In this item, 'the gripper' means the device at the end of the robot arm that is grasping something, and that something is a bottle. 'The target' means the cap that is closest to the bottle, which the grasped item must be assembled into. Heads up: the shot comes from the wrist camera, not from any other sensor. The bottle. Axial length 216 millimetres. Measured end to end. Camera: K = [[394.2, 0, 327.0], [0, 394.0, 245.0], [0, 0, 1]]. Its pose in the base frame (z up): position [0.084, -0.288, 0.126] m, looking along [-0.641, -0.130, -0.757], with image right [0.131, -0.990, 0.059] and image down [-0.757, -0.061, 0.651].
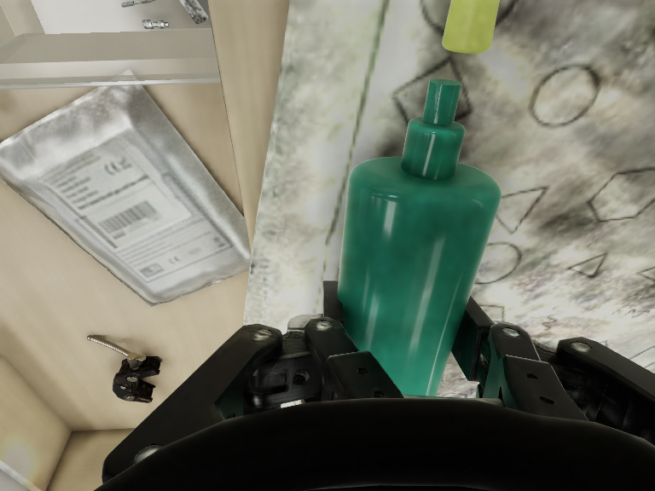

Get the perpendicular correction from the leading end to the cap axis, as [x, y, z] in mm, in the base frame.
[0.4, -3.0, 1.2]
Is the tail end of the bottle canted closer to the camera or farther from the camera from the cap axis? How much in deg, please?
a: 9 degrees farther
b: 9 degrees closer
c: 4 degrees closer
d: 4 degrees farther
b
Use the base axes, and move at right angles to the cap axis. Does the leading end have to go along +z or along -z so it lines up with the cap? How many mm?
1.2 mm +z
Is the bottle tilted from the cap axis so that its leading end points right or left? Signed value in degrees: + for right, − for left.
1
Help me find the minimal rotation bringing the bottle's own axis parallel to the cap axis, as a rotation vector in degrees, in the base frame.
[1, -8, 4]
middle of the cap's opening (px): [465, 47]
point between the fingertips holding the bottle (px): [388, 302]
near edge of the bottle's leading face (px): [444, 84]
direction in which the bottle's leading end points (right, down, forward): [0.06, -0.84, -0.54]
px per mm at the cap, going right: 4.1
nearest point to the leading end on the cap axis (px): [457, 83]
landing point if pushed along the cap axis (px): [452, 46]
